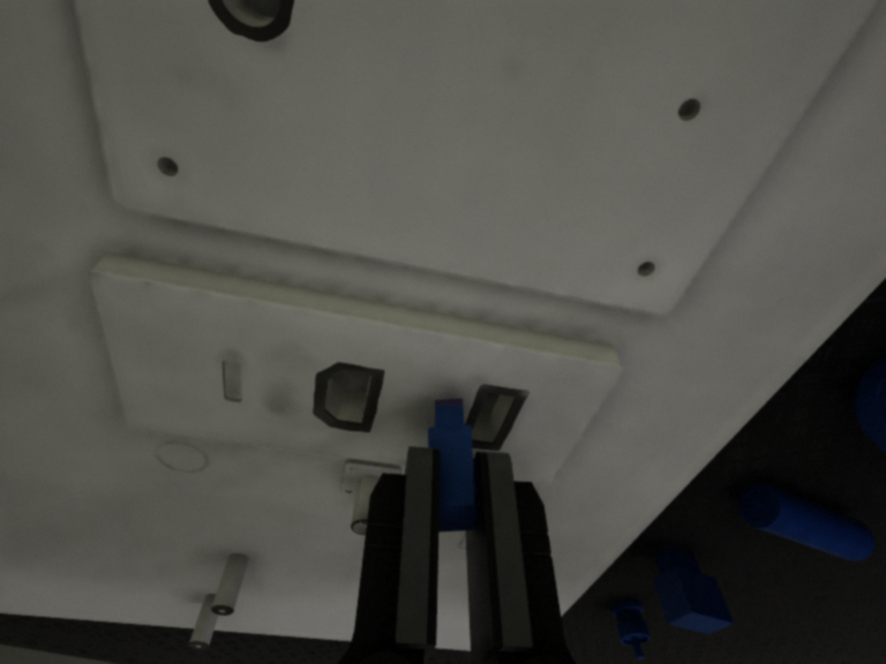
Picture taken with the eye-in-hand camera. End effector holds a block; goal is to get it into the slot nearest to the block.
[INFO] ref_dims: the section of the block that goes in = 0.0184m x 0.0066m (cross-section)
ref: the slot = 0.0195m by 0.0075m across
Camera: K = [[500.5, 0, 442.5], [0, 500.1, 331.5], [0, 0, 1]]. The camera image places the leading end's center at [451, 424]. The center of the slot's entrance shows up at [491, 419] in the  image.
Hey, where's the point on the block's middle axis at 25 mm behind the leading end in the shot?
[454, 515]
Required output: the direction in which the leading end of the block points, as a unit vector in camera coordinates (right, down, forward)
[-0.01, -0.63, 0.78]
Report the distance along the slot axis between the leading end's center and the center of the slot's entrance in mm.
3 mm
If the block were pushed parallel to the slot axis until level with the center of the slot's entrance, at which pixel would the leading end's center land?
[451, 415]
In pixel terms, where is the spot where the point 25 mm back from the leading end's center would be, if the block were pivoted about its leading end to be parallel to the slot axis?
[453, 516]
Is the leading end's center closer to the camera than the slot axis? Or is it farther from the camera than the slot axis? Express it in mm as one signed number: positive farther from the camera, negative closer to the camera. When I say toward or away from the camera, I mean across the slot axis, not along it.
-3
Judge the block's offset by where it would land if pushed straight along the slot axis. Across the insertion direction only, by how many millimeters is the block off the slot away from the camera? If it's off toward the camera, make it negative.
-3 mm
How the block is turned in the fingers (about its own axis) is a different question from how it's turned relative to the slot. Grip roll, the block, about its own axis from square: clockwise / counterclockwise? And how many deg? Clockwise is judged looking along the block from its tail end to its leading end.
counterclockwise, 11 degrees
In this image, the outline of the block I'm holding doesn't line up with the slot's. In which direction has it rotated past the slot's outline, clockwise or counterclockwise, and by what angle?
Counterclockwise, 18°.
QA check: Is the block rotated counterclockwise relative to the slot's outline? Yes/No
Yes
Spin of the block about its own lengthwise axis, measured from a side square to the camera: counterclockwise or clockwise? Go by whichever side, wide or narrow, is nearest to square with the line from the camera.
counterclockwise
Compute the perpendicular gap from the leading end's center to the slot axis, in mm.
10 mm
